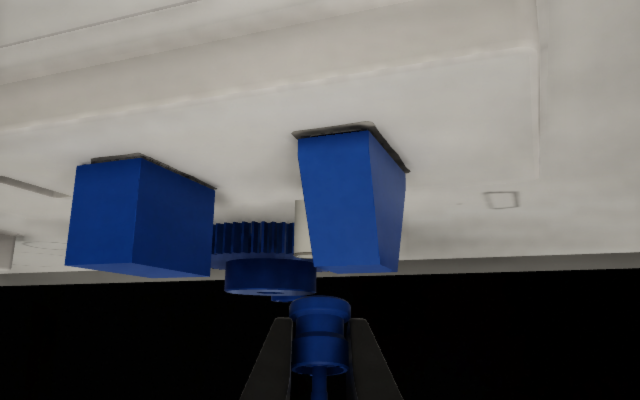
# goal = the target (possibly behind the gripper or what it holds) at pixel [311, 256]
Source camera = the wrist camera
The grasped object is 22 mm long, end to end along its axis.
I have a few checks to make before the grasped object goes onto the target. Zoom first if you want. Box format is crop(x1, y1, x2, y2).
crop(180, 190, 390, 400)
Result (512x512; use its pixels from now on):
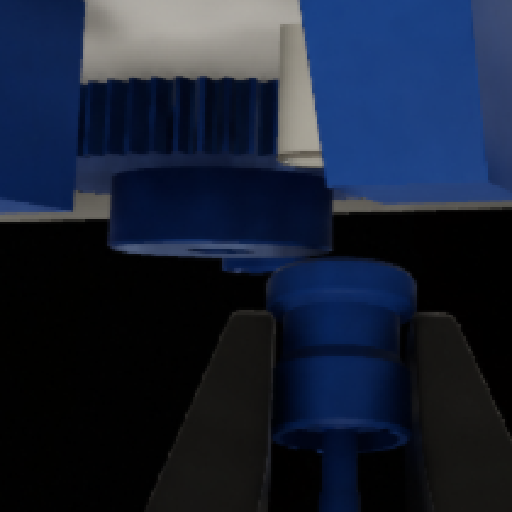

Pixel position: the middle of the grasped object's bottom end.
(341, 279)

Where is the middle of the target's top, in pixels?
(319, 163)

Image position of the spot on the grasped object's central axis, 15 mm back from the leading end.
(340, 438)

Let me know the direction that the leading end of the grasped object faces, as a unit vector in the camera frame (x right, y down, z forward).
[0.01, -0.87, 0.48]

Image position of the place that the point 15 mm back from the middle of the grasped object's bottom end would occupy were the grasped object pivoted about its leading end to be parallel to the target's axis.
(339, 441)

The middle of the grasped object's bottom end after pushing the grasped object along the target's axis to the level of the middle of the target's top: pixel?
(343, 168)

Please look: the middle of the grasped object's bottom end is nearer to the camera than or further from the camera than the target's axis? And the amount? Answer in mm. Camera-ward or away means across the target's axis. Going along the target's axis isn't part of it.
3.5 mm further

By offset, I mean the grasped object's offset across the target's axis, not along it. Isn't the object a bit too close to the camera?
No

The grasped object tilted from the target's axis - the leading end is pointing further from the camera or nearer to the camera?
further

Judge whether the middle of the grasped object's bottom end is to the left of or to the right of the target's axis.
right

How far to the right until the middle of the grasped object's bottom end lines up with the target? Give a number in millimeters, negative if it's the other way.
-2.3
